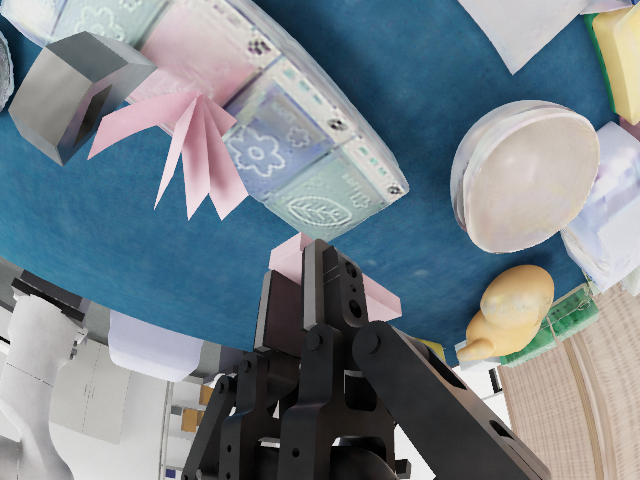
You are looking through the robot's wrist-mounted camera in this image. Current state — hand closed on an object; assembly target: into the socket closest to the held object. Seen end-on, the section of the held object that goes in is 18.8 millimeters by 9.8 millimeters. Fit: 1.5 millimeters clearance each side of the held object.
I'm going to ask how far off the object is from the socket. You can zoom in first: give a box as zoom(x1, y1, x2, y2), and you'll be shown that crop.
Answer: zoom(0, 0, 370, 370)
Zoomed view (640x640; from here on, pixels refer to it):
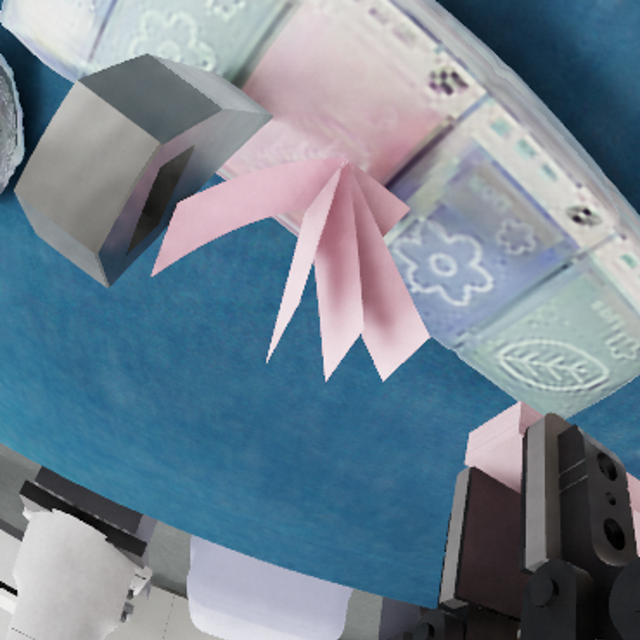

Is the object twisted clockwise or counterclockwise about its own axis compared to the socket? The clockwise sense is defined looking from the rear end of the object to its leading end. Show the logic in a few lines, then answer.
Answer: Across its leading end, its midline runs from (489, 449) to (494, 417)
Matched to the socket, that would run from (491, 448) to (492, 418)
So it's rolled about 6° counterclockwise
Answer: Counterclockwise

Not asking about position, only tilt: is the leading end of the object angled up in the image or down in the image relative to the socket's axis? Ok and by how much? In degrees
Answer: Down, 1 deg

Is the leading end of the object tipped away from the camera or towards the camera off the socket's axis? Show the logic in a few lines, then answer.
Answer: If it were straight, the object would be seen about 121° from end-on
It's seen about 118° from end-on
Its rear end leans 121 - 118 = 3° towards the camera, so its leading end points away from the camera
Answer: Away

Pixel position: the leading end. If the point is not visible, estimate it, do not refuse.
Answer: (492, 433)

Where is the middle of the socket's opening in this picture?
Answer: (159, 198)

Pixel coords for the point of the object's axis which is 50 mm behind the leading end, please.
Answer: (622, 511)

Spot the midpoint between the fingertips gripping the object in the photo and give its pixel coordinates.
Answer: (531, 483)

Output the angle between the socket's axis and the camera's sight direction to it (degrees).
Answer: 74 deg

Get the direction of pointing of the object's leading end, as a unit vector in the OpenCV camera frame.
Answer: [-0.69, -0.48, -0.55]

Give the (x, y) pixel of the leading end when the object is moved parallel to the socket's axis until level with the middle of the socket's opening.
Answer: (155, 200)

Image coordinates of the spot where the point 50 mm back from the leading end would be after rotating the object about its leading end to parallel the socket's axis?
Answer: (615, 511)
